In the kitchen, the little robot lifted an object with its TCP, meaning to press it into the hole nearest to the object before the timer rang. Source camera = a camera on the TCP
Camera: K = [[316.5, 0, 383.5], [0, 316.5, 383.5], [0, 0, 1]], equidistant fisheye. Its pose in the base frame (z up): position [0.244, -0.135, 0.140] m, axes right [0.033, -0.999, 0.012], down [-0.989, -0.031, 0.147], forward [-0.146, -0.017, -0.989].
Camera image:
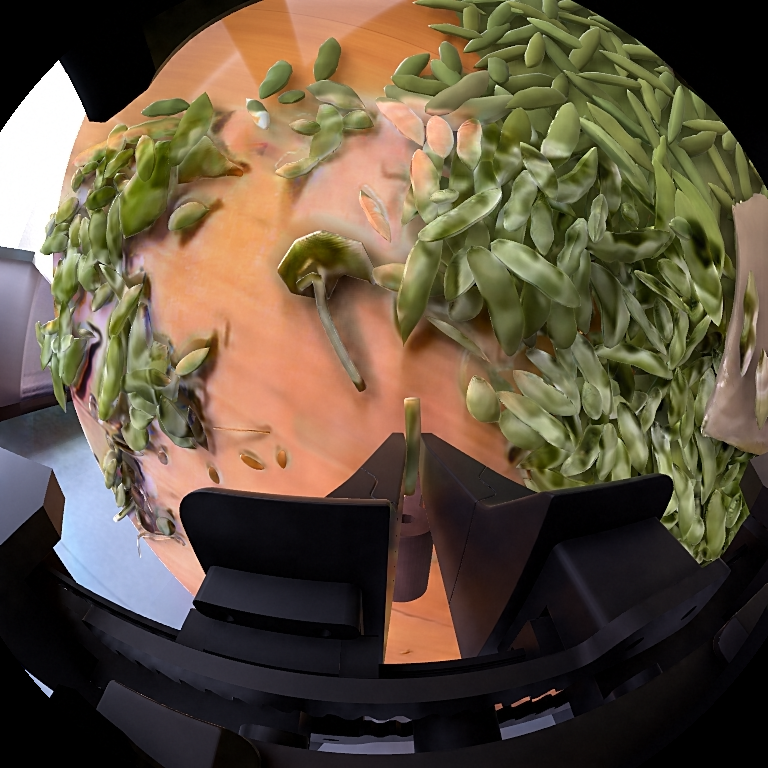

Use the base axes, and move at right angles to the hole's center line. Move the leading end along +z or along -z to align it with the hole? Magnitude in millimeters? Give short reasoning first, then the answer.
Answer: Move right ≈ -0.4 mm, along [0.00, -0.99, 0.11]
Move farther from the camera ≈ -4.5 mm, along [0.00, -0.11, -0.99]
z: -0.4 × 0.11 + -4.5 × -0.99 = 4.4 mm
Answer: 4.4 mm +z
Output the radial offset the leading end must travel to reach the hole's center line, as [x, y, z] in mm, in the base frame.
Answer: [0.0, 0.9, 4.5]
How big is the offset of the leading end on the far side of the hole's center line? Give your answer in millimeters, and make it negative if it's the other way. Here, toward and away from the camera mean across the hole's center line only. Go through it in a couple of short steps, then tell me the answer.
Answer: Leading end at (408, 492), hole at (405, 518)
Gap along the axis ≈ 8.4 mm
Pushed straight in, it lands at (406, 512)
Its miss has a component of 6.5 px farther from the camera
Scale that way ≈ 1.43 px/mm
Offset = 6.5 / 1.43 = 4.5 mm
Answer: 4.5
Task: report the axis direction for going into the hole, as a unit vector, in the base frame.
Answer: [-1.00, 0.00, 0.00]
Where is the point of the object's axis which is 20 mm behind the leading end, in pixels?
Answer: (410, 440)
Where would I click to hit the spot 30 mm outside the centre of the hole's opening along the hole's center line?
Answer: (410, 440)
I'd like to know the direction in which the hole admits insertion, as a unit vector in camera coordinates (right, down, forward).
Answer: [-0.03, 0.99, 0.15]
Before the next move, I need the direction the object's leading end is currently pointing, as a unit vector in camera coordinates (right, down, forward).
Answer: [-0.02, 0.99, 0.16]
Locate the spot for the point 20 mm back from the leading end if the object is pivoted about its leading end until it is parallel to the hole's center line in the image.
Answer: (411, 440)
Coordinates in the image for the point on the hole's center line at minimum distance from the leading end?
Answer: (406, 498)
